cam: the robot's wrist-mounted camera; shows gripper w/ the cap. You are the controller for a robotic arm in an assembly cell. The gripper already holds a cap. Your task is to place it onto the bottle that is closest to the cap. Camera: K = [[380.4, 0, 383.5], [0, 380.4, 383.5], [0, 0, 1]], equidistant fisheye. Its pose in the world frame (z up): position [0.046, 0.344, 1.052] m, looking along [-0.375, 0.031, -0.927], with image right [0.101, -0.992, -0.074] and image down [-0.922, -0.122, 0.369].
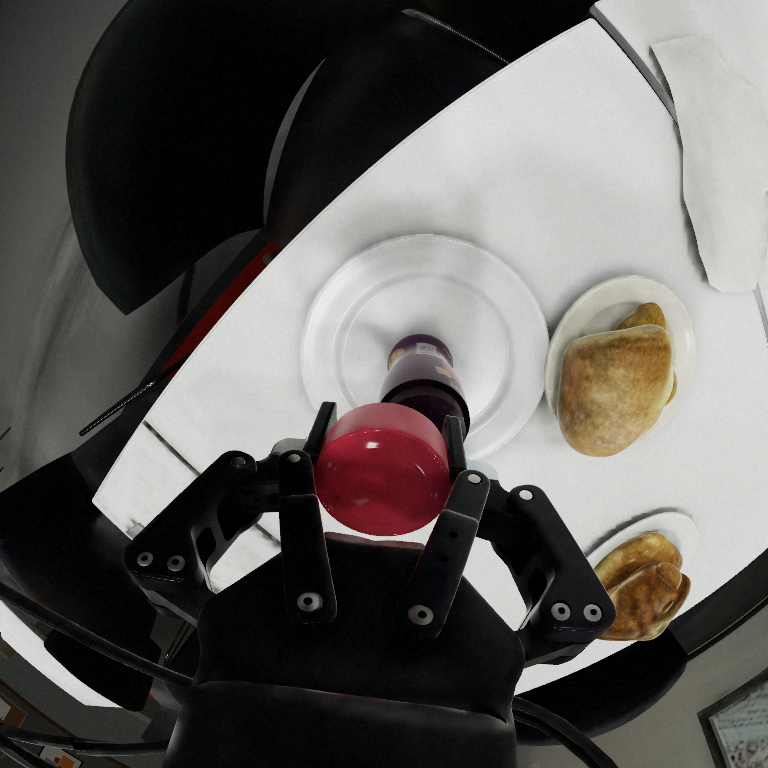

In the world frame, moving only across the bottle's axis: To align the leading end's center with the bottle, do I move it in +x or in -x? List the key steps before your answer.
Move right ≈ 16.3 mm, along [0.09, -1.00, 0.00]
Move away from the camera ≈ 6.2 mm, along [-1.00, -0.09, 0.00]
x: 16.3 × 0.09 + 6.2 × -1.0 = -4.7 mm
=> -x
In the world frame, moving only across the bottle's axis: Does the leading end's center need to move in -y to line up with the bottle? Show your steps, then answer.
Move right ≈ 16.3 mm, along [0.09, -1.00, 0.00]
Move away from the camera ≈ 6.2 mm, along [-1.00, -0.09, 0.00]
y: 16.3 × -1.0 + 6.2 × -0.09 = -16.9 mm
=> yes
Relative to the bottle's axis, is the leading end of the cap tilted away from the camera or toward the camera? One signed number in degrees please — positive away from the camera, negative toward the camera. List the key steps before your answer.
If it were straight, the cap would be seen about 33° from end-on
It's seen about 33° from end-on
Its back end leans 33 - 33 = 0°
=> 0
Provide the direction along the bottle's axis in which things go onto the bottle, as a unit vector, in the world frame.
[0.00, 0.00, -1.00]
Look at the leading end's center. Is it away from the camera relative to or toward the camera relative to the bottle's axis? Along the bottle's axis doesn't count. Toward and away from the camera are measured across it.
toward
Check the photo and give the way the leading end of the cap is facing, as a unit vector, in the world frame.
[0.01, 0.00, -1.00]
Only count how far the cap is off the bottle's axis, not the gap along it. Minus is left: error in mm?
-16.3 mm
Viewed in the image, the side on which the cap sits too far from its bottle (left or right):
Left
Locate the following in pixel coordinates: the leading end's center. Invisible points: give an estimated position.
x=385, y=457
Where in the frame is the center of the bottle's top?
x=423, y=434
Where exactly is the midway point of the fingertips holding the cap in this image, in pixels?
x=389, y=422
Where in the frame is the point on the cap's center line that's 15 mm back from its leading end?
x=382, y=479
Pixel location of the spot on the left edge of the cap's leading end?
x=325, y=453
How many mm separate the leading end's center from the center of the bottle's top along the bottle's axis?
31.6 mm
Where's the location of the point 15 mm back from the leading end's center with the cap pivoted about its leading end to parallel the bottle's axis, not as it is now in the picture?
x=382, y=478
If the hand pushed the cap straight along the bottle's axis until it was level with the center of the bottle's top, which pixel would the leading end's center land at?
x=389, y=421
